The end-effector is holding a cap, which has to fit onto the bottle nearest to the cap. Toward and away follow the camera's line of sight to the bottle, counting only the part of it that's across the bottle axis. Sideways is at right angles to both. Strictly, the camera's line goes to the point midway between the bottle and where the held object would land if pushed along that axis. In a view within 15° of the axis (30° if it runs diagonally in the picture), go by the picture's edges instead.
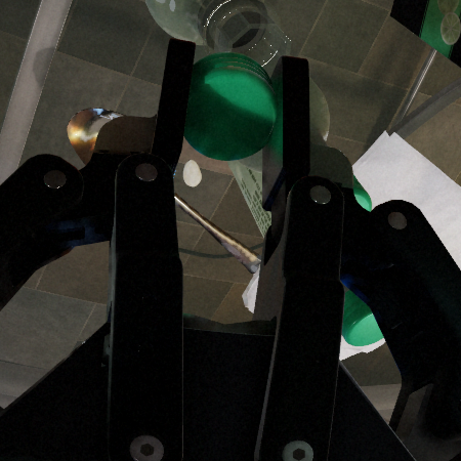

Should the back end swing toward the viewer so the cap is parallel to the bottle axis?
no
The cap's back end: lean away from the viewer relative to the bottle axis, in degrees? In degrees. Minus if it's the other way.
-10.9
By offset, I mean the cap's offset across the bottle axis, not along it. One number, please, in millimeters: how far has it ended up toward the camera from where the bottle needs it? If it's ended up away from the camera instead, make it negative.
-1.2 mm
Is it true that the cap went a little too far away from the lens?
Yes
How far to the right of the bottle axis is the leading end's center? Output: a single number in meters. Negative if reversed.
-0.0138
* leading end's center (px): (226, 94)
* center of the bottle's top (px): (258, 55)
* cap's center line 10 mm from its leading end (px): (228, 108)
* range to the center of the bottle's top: 17.8 cm
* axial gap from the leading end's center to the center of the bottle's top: 0.0064 m
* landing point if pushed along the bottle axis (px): (220, 84)
